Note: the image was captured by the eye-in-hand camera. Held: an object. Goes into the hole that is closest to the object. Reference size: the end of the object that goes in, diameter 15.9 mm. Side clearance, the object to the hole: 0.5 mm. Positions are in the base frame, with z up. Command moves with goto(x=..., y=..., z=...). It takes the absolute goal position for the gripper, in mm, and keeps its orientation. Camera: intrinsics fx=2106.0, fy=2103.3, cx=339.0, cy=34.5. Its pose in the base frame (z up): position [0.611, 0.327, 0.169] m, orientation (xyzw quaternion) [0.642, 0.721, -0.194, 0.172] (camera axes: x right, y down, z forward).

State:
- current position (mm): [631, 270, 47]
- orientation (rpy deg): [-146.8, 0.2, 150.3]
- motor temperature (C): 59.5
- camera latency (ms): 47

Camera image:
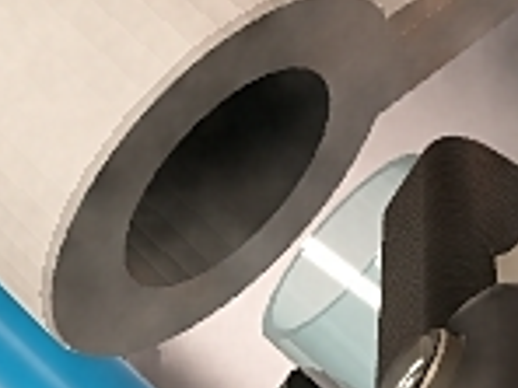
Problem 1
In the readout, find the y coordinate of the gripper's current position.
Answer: 270 mm
